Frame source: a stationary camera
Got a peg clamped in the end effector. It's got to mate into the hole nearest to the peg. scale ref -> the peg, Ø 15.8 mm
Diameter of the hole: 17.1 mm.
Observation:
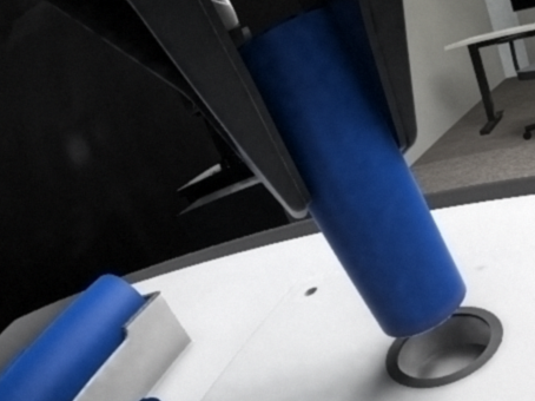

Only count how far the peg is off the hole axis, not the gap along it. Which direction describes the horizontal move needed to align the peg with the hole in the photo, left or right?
Right
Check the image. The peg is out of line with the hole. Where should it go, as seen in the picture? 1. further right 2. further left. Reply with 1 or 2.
1
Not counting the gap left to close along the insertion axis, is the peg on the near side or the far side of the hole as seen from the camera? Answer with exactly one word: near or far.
far
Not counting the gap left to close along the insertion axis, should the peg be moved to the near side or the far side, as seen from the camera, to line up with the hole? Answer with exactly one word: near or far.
near
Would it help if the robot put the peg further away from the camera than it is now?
No
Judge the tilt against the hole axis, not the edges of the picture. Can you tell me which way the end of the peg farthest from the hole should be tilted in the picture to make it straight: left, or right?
Right
